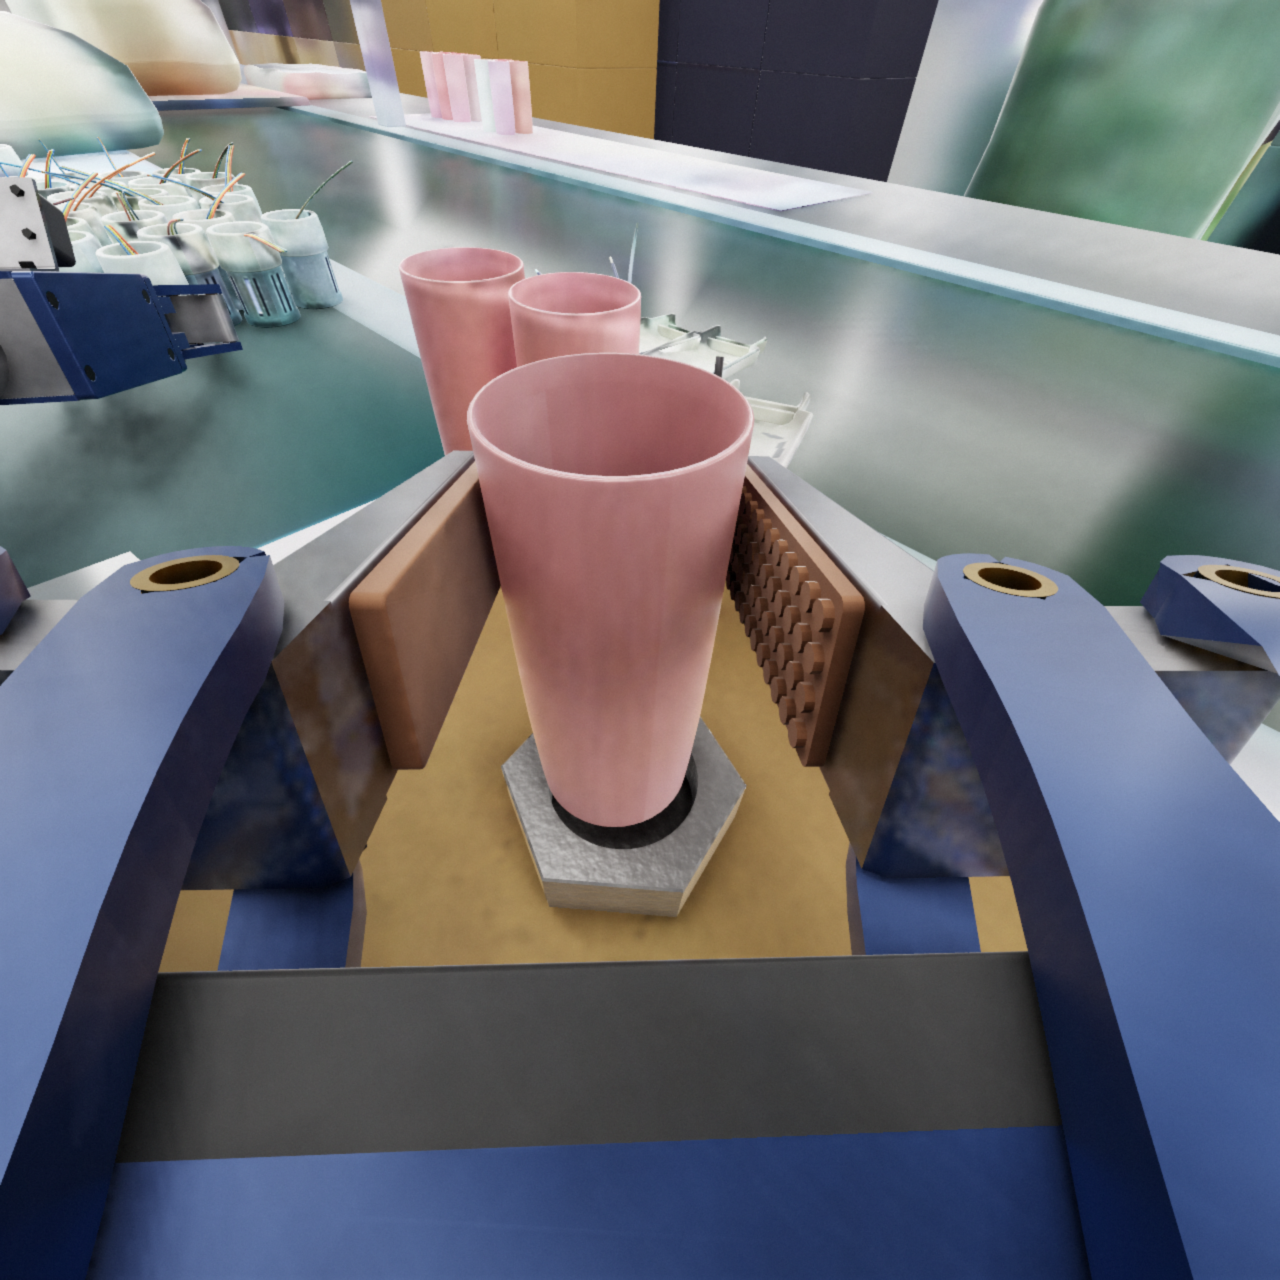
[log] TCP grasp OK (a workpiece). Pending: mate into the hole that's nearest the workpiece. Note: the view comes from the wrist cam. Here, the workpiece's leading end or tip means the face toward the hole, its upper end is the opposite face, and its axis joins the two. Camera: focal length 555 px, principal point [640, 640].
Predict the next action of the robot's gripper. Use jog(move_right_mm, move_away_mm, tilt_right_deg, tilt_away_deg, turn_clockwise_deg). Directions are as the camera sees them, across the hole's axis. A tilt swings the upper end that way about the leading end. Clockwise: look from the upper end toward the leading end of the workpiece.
jog(2.0, -3.5, 1, -1, 0)
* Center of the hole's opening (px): [623, 774]
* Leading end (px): [615, 761]
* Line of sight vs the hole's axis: 28.4°
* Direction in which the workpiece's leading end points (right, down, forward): [-0.03, 0.68, 0.73]
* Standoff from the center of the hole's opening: 0 mm
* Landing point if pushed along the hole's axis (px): [615, 762]
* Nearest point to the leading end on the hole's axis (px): [623, 774]
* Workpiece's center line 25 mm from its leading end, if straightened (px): [616, 704]
